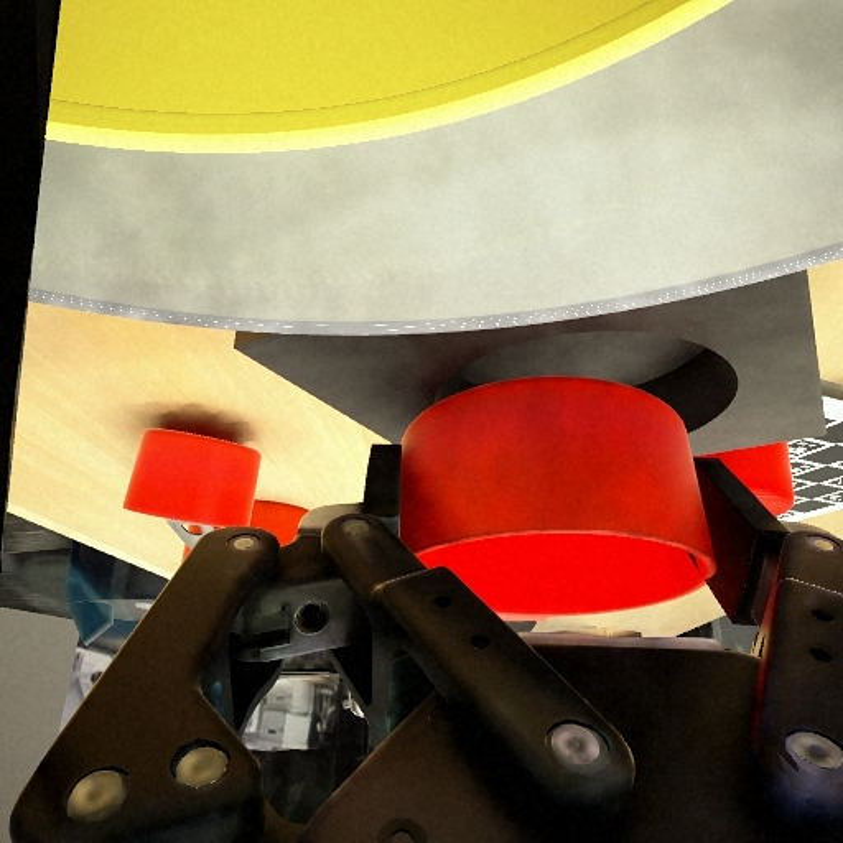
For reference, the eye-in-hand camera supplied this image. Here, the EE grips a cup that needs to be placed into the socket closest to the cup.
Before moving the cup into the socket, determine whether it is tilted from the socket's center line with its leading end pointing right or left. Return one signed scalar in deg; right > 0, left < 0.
0
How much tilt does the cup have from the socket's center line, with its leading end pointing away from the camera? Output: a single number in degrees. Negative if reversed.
4
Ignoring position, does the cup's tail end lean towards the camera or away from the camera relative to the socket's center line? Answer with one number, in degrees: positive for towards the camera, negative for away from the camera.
4
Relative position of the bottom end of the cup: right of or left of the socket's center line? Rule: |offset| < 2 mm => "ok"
Left
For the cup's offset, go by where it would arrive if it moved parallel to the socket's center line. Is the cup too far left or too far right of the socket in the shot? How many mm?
Left, 11.0 mm
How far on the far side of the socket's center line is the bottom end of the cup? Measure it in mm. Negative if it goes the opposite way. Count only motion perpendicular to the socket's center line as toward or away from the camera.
-4.0
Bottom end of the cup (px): [538, 443]
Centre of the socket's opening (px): [579, 407]
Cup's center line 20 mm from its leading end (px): [543, 518]
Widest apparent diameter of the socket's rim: 305 px
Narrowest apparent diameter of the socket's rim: 125 px
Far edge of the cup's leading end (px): [545, 494]
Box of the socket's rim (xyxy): [433, 331, 737, 458]
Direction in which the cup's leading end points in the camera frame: [0.03, -0.88, 0.47]
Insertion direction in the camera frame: [0.02, -0.92, 0.40]
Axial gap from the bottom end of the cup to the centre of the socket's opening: 11.2 mm
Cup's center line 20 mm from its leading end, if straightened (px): [542, 520]
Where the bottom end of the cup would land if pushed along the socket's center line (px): [536, 404]
